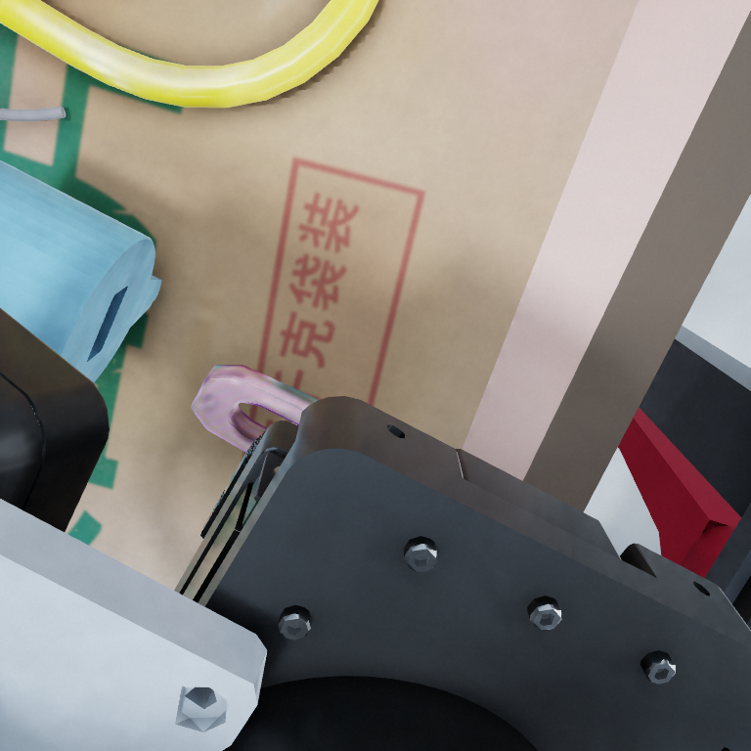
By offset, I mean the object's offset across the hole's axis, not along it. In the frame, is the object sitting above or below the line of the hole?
Below
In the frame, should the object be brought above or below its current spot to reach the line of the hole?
Above
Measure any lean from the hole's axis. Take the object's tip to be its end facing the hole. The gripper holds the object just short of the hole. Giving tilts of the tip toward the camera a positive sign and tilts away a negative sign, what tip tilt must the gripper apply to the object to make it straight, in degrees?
-2°
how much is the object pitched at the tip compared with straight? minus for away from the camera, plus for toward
+2°
